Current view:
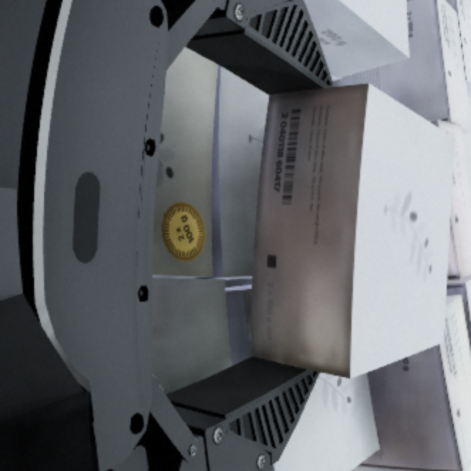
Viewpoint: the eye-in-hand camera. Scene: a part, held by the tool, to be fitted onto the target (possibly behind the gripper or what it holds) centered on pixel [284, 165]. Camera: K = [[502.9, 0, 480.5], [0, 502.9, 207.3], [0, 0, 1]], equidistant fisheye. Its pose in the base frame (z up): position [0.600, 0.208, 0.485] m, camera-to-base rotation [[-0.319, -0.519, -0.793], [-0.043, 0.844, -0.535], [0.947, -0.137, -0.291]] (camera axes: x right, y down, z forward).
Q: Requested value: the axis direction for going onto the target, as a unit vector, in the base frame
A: [0.00, 0.00, -1.00]

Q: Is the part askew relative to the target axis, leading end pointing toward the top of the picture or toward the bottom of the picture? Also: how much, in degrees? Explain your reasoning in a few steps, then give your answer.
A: Leading end at (319, 230)
30 mm back along its center line: (376, 234)
If it were straight, that would be at (376, 222)
The difference has a component of 11.0 px toward the bottom of the picture
At about 2.34 px/mm, that's 11.0 / 2.34 = 4.7 mm
Its rear end leans asin(4.7 / 30) = 9° that way, so its leading end points toward the top of the picture
Answer: up, 9°

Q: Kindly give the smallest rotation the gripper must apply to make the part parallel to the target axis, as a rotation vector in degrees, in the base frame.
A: [8, 4, 0]

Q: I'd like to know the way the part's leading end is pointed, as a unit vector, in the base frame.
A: [0.08, -0.14, -0.99]

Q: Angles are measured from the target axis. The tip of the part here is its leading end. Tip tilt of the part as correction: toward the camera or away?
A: As correction, the tip should be tilted 2° toward the camera.

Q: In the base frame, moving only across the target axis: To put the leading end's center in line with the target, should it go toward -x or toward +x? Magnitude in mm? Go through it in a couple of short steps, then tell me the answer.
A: Move toward the bottom of the picture ≈ -32.8 mm, along [-0.63, 0.78, 0.00]
Move away from the viewer ≈ 2.8 mm, along [-0.78, -0.63, 0.00]
x: -32.8 × -0.63 + 2.8 × -0.78 = 18.5 mm
Answer: +x, 18.5 mm

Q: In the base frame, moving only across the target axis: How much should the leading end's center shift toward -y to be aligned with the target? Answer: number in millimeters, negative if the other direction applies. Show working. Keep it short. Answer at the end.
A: Move toward the bottom of the picture ≈ -32.8 mm, along [-0.63, 0.78, 0.00]
Move away from the viewer ≈ 2.8 mm, along [-0.78, -0.63, 0.00]
y: -32.8 × 0.78 + 2.8 × -0.63 = -27.3 mm
Answer: 27.3
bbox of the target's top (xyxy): [222, 35, 343, 278]
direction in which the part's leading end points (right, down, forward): [-0.95, -0.02, 0.30]
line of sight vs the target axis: 52°
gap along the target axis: 15.7 mm
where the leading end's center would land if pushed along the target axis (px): (293, 234)
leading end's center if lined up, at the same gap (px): (310, 159)
